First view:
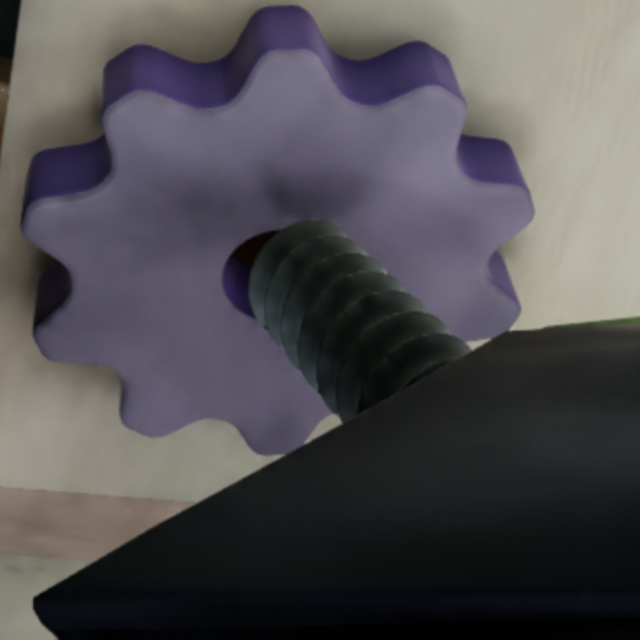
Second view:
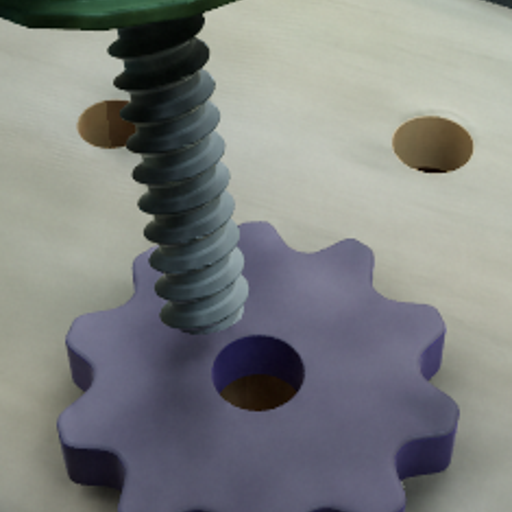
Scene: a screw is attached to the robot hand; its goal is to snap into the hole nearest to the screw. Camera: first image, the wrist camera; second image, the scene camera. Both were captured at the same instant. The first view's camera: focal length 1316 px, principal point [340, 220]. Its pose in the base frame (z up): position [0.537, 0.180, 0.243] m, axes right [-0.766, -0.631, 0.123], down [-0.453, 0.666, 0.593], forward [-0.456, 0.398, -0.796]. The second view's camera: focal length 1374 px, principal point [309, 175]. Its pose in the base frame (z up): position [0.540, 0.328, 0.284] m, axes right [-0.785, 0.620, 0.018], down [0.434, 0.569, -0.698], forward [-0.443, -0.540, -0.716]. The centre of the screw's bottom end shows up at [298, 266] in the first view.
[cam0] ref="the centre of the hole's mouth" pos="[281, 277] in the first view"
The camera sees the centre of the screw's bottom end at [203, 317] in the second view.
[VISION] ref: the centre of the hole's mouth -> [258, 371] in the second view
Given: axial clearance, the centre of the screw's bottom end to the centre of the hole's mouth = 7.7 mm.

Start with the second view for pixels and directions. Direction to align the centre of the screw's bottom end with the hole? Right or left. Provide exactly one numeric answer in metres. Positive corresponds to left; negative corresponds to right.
-0.007

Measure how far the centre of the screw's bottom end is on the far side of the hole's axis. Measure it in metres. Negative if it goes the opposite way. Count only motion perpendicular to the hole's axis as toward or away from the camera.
0.003

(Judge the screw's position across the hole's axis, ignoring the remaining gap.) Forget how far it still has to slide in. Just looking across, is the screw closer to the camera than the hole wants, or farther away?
farther away

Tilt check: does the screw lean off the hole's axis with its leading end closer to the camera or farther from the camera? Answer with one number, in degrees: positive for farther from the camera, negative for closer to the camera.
-20

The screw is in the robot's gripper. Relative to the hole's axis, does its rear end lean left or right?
Left

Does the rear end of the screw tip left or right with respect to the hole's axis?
Left

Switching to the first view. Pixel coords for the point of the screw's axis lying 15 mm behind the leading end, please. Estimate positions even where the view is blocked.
[365, 337]

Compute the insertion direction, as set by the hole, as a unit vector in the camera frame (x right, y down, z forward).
[-0.12, -0.59, 0.80]

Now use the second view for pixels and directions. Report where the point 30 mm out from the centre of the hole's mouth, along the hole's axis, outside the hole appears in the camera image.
[255, 215]

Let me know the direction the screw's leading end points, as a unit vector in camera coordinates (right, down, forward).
[0.12, 0.89, 0.44]

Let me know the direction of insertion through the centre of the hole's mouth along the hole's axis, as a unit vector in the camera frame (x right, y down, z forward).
[-0.02, 0.70, 0.72]

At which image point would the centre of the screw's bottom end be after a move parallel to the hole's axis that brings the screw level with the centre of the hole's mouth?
[205, 353]

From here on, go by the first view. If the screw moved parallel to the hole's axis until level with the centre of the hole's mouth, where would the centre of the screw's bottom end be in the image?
[291, 218]
